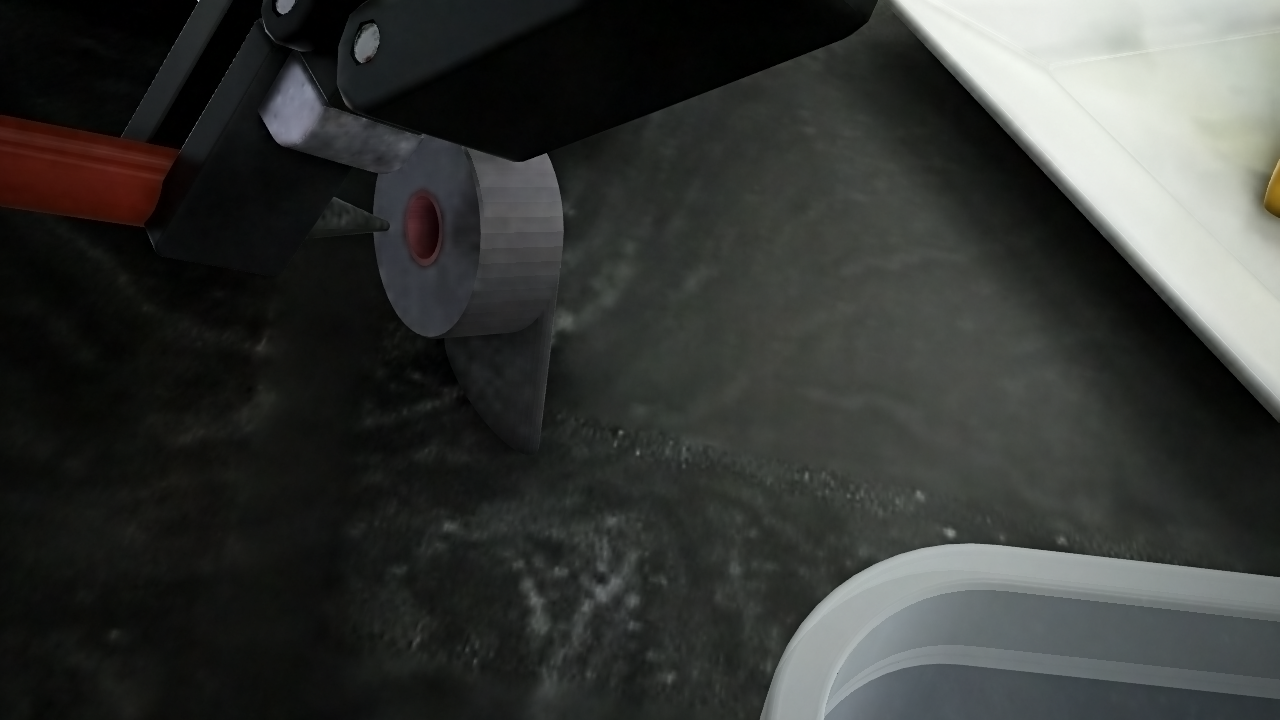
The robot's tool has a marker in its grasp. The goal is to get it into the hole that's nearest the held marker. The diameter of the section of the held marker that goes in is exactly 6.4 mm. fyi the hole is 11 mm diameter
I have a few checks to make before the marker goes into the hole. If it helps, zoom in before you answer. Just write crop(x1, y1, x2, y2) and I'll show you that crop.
crop(300, 120, 510, 330)
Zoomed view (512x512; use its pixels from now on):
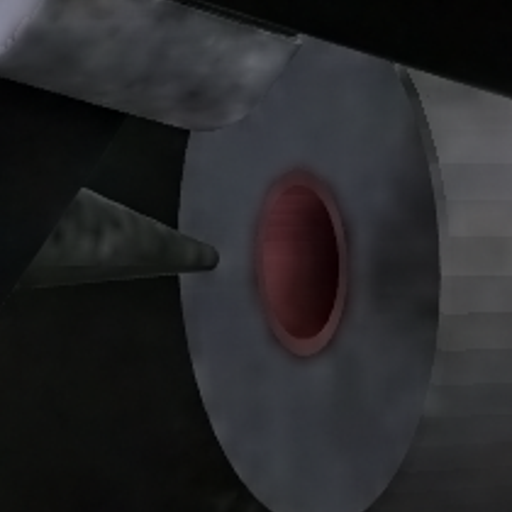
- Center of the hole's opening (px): (300, 262)
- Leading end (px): (216, 259)
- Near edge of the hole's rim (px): (339, 261)
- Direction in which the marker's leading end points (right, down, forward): [0.67, 0.06, 0.74]

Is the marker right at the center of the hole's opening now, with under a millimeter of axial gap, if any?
No
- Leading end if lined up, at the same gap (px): (203, 264)
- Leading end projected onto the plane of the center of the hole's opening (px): (313, 258)
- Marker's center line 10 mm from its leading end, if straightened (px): (81, 262)

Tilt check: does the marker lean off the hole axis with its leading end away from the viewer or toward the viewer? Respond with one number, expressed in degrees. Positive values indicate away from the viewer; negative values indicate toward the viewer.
+9

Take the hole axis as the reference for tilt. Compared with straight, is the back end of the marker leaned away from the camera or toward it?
Toward the camera

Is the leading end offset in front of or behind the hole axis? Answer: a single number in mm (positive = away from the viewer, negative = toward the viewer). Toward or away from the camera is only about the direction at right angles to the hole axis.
-1.8

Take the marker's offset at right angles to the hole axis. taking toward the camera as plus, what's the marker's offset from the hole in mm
+1.8 mm

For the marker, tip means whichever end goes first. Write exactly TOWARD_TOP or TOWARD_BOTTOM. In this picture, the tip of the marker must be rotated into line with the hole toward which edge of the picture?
TOWARD_TOP

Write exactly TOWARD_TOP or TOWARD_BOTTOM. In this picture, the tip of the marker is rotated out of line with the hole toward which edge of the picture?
TOWARD_BOTTOM
